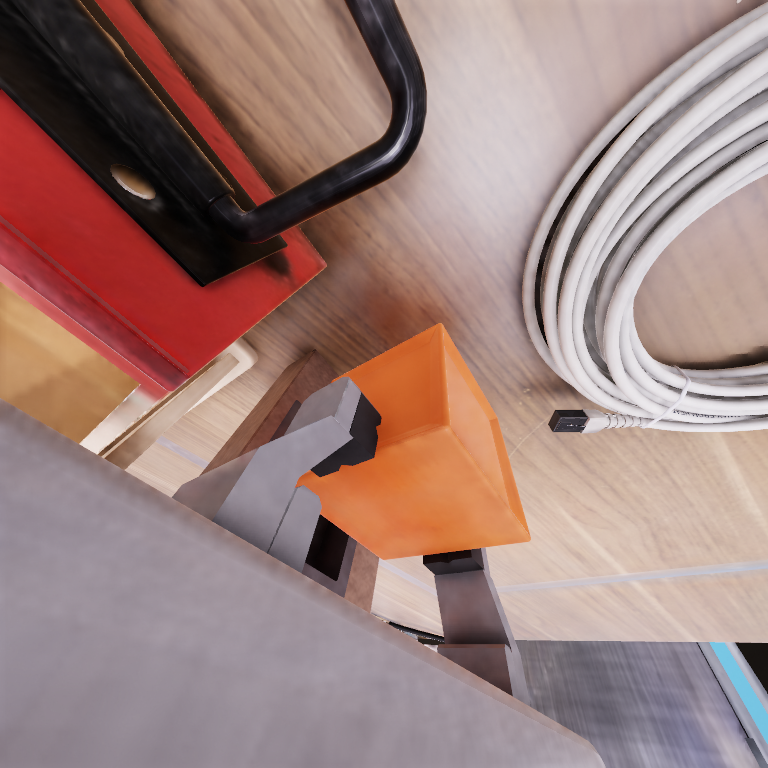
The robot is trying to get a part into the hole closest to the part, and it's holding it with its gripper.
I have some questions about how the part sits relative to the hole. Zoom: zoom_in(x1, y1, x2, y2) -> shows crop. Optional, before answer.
zoom_in(170, 250, 600, 680)
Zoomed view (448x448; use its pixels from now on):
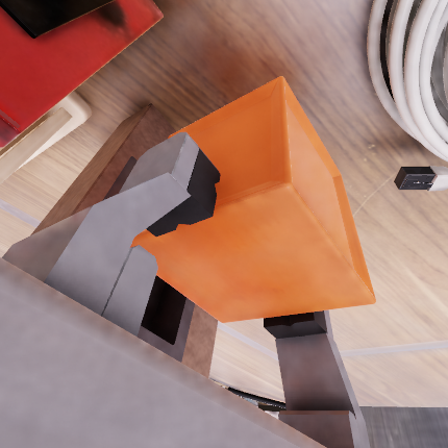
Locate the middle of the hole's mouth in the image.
[153, 253]
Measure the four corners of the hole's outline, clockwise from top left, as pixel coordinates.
[135, 173], [202, 235], [174, 346], [71, 282]
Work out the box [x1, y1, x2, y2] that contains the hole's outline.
[71, 173, 202, 346]
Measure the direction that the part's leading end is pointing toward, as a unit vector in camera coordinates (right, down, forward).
[-0.81, 0.39, 0.43]
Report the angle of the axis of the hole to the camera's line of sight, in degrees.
43°
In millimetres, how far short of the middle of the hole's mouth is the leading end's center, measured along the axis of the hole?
30.8 mm
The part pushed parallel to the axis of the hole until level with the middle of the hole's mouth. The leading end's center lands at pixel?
[140, 238]
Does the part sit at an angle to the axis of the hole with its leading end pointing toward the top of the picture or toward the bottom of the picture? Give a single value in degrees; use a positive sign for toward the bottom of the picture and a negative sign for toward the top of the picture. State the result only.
1
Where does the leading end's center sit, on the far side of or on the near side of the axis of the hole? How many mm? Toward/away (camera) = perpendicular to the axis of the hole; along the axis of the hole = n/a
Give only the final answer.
near side, 6.0 mm
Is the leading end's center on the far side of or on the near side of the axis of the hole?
near side
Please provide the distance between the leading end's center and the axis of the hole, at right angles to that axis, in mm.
9.8 mm
